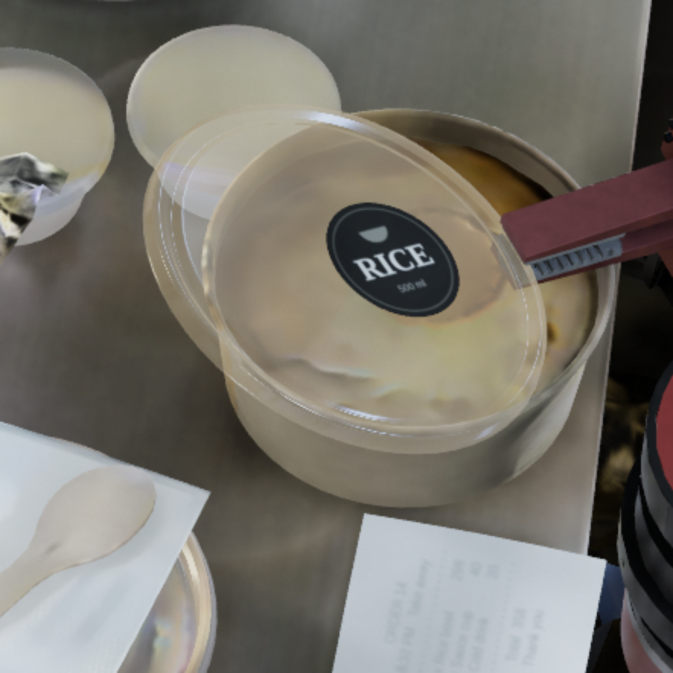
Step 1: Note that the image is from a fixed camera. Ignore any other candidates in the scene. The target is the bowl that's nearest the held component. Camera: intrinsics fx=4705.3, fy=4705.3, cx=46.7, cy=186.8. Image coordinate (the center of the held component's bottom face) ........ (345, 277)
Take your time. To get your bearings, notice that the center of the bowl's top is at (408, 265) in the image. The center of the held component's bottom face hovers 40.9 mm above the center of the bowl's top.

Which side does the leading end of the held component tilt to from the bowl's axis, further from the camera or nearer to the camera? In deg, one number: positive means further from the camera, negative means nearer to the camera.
-7

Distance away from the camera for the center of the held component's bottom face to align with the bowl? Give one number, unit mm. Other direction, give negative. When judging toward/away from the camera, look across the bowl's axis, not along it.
+38.7

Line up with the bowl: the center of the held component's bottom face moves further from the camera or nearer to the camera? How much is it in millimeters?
38.7 mm further

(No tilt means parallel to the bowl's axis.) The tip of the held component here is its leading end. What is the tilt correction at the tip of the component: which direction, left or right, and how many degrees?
Right, 22°

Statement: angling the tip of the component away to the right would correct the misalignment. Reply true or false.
true

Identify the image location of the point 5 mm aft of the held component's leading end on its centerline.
(351, 268)

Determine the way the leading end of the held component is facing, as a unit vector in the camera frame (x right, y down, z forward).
[-0.37, 0.64, 0.68]

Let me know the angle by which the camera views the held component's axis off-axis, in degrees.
48

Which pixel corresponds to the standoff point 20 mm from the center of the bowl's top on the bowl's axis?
(410, 230)

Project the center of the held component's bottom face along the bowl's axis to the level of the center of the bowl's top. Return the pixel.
(340, 349)
